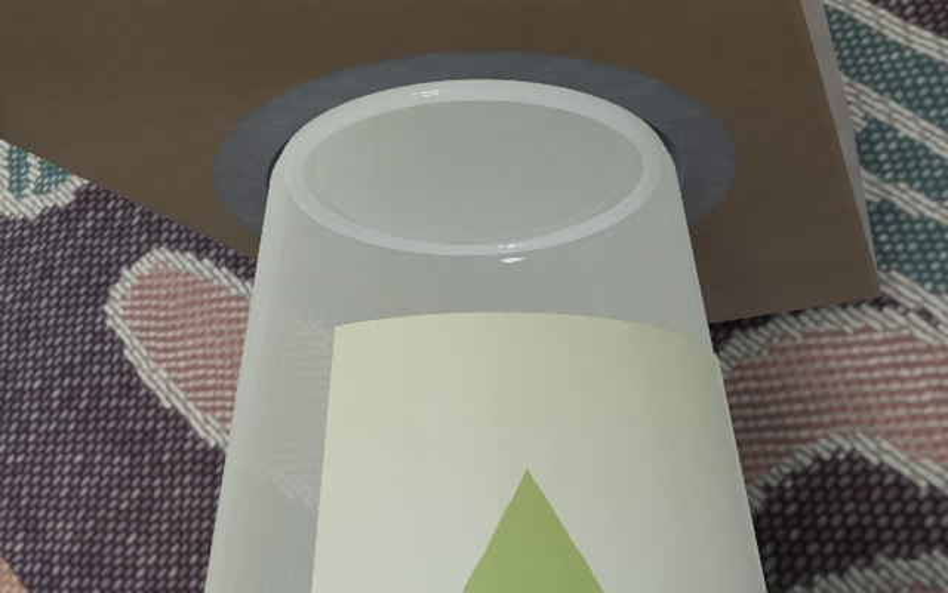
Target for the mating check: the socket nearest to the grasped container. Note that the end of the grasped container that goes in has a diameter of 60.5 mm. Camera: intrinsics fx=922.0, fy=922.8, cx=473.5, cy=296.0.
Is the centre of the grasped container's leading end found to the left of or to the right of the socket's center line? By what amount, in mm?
1.3 mm left

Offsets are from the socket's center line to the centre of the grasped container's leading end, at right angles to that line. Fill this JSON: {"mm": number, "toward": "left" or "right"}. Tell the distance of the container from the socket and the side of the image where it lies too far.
{"mm": 1.3, "toward": "left"}
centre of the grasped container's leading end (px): x=466, y=174
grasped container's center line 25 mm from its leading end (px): x=473, y=342
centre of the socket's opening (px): x=475, y=196

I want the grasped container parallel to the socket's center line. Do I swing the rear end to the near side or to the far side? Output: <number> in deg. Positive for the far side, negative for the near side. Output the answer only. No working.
0

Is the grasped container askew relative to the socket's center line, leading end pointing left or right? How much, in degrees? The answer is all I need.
1° left

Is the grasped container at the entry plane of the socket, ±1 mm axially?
yes
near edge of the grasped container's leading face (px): x=462, y=68
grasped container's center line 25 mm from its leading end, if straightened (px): x=469, y=343
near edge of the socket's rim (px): x=473, y=86
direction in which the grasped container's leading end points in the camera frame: [-0.04, -0.94, 0.33]

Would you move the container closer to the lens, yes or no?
No
